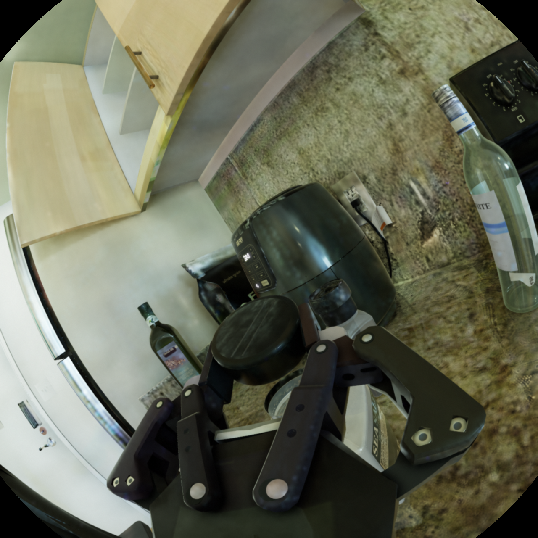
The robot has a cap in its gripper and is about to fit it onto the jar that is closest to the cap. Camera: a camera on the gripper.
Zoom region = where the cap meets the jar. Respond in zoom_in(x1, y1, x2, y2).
zoom_in(200, 310, 380, 490)
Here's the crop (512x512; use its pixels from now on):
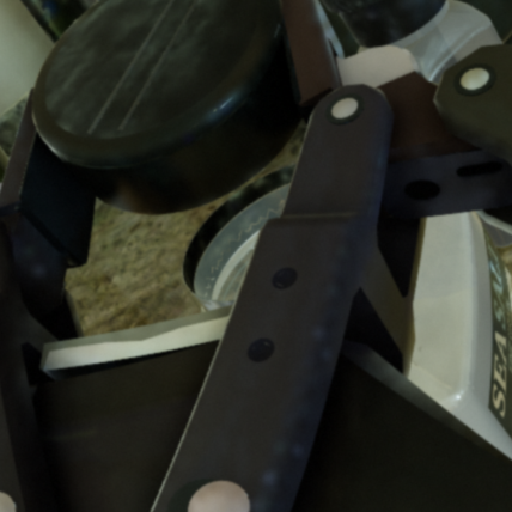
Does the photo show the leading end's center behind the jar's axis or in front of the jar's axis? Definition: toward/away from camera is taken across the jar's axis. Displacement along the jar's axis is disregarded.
In front
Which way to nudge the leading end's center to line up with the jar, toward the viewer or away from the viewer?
Away
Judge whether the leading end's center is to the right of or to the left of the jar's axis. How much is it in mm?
Right, 2.4 mm
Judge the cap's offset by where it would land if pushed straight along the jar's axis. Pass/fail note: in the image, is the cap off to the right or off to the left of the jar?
Off to the right
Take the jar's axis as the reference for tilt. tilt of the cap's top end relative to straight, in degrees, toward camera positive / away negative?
+20°
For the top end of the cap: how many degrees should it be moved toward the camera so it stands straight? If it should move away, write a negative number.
-20°
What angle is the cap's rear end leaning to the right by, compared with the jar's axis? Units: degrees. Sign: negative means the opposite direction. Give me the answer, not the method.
0
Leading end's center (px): x=189, y=107
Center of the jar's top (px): x=265, y=227
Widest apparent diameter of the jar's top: 209 px
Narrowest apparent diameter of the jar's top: 107 px
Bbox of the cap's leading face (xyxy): [78, 17, 313, 216]
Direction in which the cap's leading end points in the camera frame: [0.43, 0.81, 0.40]
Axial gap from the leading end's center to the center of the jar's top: 37.2 mm
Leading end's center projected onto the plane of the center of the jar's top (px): x=278, y=227
